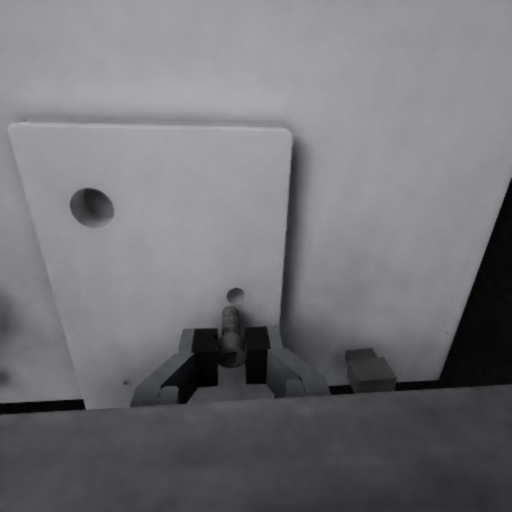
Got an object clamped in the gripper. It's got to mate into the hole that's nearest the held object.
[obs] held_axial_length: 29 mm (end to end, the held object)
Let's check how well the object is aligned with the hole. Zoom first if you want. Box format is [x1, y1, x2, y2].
[180, 220, 290, 330]
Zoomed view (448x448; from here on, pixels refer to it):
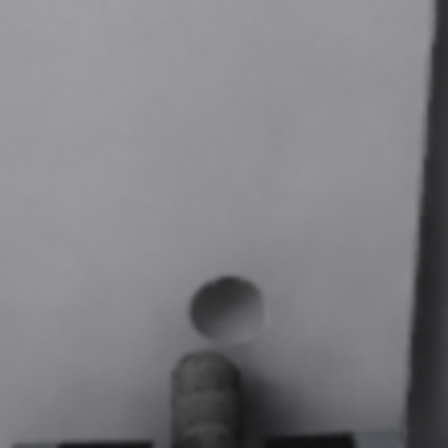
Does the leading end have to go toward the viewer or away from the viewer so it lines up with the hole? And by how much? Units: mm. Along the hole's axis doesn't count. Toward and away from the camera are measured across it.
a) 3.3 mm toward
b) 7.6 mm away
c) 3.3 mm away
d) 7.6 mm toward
d
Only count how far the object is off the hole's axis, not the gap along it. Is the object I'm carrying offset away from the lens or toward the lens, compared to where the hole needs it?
It's offset away from the lens.
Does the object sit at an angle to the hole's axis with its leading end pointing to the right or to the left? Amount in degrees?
Right, 0.7°
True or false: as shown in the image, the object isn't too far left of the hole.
False
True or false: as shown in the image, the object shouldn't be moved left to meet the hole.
True
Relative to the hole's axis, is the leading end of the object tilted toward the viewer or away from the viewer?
Toward
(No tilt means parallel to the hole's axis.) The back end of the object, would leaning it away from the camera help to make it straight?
No
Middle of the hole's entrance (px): (228, 311)
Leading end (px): (206, 375)
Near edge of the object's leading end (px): (204, 348)
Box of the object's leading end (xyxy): [171, 348, 240, 401]
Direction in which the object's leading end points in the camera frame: [-0.08, -0.52, 0.85]
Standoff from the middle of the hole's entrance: 1.8 mm
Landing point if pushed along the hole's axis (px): (205, 366)
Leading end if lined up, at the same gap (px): (229, 319)
